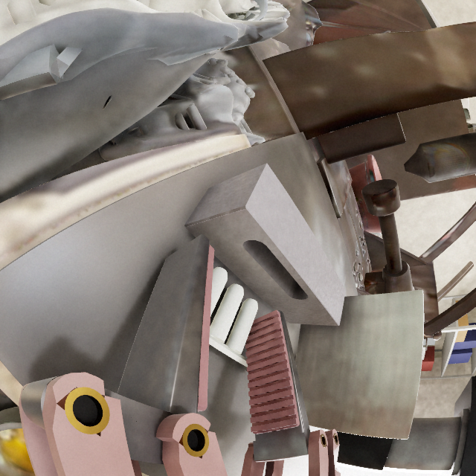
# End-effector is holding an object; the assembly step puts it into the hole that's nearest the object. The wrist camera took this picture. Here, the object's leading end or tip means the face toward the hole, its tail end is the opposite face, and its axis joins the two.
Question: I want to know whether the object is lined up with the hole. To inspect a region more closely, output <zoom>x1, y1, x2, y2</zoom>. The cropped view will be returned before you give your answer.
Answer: <zoom>100, 130, 370, 400</zoom>
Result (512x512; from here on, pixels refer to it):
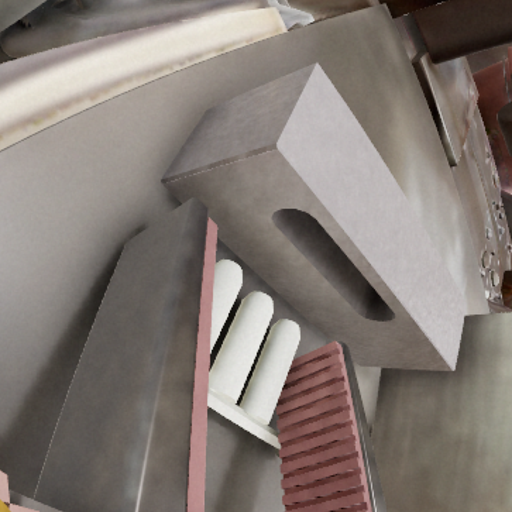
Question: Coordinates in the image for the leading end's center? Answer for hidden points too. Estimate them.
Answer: (246, 282)
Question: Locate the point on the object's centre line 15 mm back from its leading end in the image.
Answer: (223, 334)
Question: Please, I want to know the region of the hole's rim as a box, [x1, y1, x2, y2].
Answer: [272, 208, 394, 321]
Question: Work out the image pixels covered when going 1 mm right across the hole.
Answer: 4.1
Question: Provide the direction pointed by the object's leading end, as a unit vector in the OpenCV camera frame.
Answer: [0.34, -0.70, 0.62]
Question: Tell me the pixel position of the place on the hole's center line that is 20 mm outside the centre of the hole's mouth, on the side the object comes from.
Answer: (315, 348)
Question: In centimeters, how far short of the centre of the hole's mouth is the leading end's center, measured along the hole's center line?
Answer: 0.9 cm
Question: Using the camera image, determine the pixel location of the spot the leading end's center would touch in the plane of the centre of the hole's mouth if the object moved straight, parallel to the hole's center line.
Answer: (259, 254)
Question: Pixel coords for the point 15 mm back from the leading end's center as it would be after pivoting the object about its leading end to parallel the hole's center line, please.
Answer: (222, 336)
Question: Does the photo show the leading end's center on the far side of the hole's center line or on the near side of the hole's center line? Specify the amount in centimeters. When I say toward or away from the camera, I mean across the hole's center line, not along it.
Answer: far side, 0.6 cm
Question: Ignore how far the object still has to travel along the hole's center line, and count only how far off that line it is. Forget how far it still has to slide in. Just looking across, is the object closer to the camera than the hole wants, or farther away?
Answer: farther away
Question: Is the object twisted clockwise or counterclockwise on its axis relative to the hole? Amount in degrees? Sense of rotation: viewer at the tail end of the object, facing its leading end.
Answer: counterclockwise, 0.4°
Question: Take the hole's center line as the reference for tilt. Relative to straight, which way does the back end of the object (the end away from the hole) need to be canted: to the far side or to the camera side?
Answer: Far side
